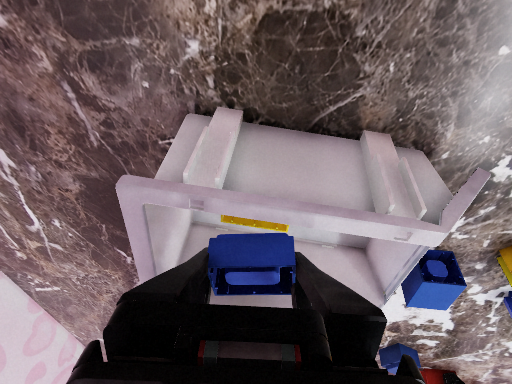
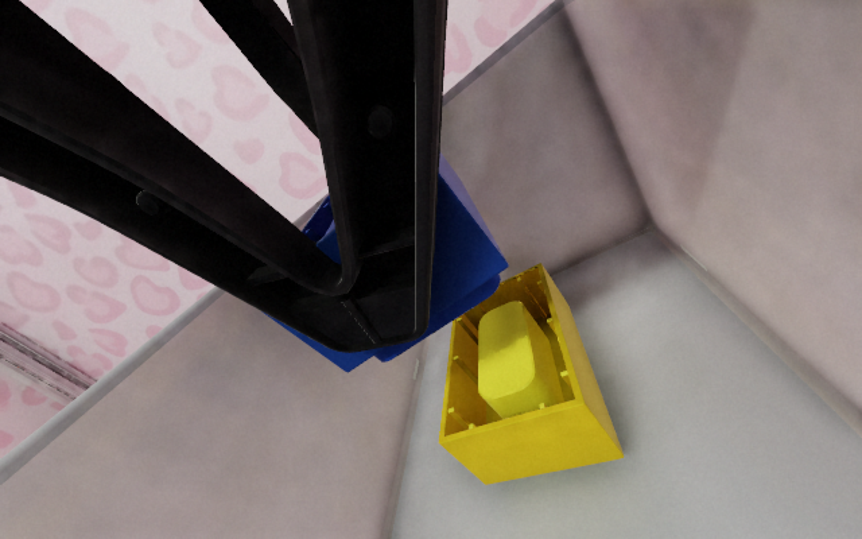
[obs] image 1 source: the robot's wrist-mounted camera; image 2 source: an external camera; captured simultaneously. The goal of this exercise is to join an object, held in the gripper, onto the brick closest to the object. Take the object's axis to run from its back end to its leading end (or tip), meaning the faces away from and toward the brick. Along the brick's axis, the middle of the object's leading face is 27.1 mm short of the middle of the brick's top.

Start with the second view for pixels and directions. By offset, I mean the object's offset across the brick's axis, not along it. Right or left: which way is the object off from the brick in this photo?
It's off to the left.
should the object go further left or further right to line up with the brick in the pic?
further right
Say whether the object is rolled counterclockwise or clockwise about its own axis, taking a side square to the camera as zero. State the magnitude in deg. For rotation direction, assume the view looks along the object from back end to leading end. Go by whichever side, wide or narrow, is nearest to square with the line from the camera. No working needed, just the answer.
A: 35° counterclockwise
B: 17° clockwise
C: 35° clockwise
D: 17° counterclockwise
B
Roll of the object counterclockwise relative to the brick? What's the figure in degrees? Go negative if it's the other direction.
10
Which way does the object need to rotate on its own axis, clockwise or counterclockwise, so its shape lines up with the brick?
Clockwise
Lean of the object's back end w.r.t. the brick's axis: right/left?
Left
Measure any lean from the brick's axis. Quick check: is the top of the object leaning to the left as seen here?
Yes.
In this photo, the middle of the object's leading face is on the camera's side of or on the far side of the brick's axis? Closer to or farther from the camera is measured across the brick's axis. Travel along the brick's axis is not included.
Camera's side
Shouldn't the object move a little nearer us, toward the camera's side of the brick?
No
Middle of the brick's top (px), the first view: [256, 212]
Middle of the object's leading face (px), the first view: [253, 246]
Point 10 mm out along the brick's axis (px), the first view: [254, 223]
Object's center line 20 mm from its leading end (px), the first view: [252, 275]
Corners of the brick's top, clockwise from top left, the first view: [221, 189], [296, 201], [287, 233], [220, 222]
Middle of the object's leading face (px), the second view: [430, 267]
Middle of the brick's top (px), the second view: [498, 338]
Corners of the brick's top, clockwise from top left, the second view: [453, 304], [541, 261], [586, 404], [437, 445]
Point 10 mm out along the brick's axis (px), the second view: [477, 312]
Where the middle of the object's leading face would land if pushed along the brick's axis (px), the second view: [493, 344]
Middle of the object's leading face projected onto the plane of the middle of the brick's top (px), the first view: [258, 214]
